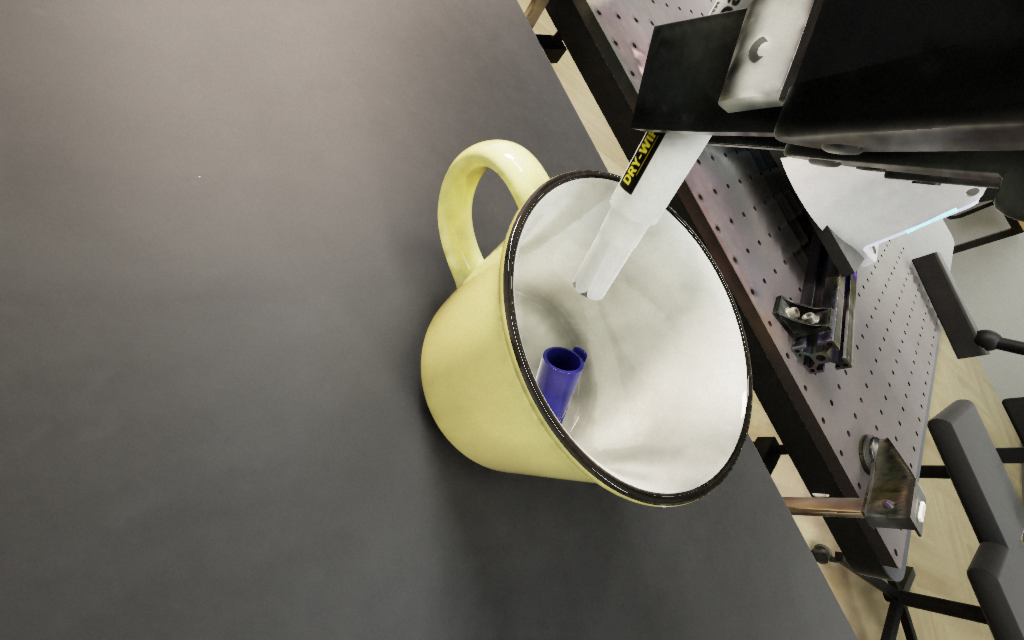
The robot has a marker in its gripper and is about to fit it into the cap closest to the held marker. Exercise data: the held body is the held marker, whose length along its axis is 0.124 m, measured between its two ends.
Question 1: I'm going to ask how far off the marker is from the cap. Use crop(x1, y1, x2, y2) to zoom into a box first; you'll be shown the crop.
crop(480, 150, 730, 400)
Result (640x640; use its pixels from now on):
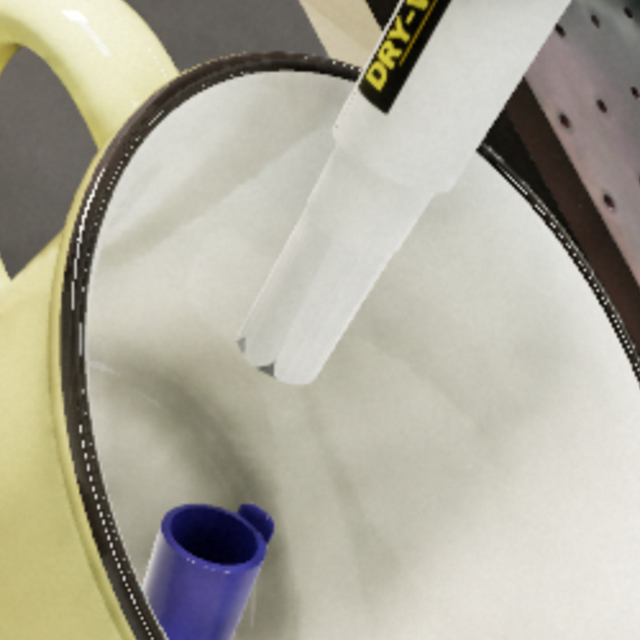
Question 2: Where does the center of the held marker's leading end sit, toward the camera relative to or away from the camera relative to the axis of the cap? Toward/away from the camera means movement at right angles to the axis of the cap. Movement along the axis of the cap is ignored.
Away
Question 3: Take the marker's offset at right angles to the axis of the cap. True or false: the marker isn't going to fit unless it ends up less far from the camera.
True
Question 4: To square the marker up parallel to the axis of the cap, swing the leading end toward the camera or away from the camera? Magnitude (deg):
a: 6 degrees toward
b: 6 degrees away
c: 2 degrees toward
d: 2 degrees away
a
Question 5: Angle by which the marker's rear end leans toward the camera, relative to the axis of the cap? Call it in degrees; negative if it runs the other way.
6
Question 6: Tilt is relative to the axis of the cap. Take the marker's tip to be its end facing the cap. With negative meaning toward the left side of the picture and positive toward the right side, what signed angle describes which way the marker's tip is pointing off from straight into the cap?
-10°
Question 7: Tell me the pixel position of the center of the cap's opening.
(213, 535)
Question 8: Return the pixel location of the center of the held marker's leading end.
(276, 355)
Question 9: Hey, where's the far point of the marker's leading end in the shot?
(284, 335)
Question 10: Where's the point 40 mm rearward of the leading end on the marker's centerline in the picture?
(440, 74)
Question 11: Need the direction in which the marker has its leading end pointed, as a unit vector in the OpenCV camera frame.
[-0.32, 0.71, 0.62]
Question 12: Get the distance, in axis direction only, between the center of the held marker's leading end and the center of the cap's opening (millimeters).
28.5 mm
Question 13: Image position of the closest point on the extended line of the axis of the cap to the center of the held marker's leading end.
(271, 366)
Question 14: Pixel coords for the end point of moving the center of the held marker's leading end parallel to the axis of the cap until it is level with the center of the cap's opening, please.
(220, 521)
